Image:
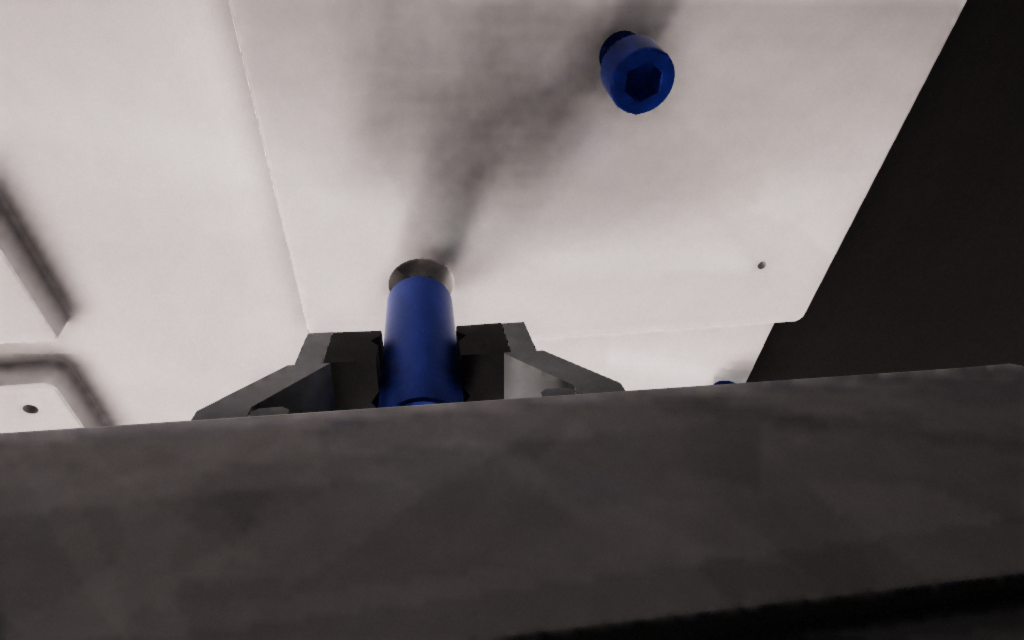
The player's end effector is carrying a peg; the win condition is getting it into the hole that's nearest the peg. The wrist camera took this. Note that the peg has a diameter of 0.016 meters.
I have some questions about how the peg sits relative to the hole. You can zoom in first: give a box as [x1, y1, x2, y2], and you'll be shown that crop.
[290, 170, 600, 480]
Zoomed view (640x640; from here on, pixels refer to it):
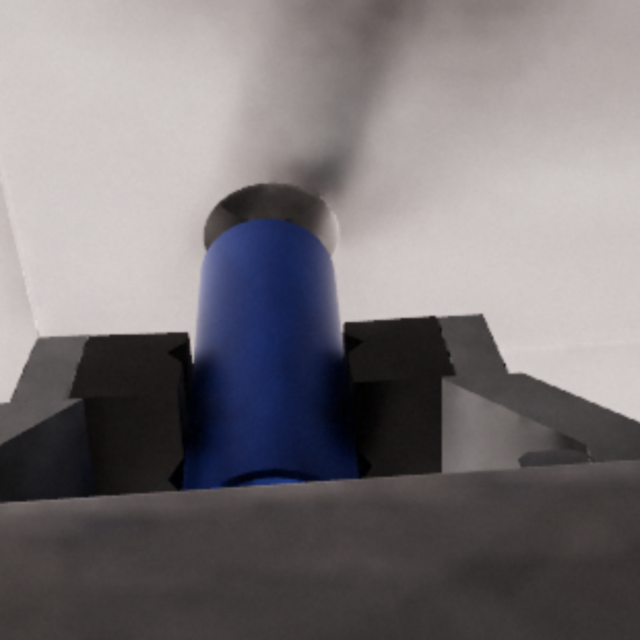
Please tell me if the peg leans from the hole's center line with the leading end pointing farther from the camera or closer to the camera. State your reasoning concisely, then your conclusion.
Leading end at (268, 276)
30 mm back along its center line: (270, 420)
If it were straight, that would be at (279, 467)
The difference has a component of 42.6 px closer to the camera
At about 6.55 px/mm, that's 42.6 / 6.55 = 6.5 mm
Its back end leans asin(6.5 / 30) = 13° that way, so its leading end points farther from the camera
Final answer: farther
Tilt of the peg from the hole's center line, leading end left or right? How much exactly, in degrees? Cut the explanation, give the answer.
1 degree right
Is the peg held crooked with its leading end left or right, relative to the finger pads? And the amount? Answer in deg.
0 degrees
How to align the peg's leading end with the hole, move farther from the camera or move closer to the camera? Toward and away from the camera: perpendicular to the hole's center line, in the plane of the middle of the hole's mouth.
farther
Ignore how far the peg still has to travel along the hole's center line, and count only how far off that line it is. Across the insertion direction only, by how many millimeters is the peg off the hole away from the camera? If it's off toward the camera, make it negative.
-1.6 mm
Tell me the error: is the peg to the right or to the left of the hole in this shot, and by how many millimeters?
To the left, 0.8 millimeters
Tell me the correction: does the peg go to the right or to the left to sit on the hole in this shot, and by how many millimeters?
To the right, 0.8 millimeters
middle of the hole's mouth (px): (272, 237)
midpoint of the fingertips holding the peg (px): (270, 383)
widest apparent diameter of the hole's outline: 134 px
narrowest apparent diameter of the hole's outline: 102 px
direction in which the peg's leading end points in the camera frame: [-0.14, -0.50, 0.85]
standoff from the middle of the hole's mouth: 9.5 mm
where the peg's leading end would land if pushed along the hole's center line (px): (265, 227)
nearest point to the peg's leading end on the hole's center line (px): (275, 286)
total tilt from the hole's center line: 13 degrees
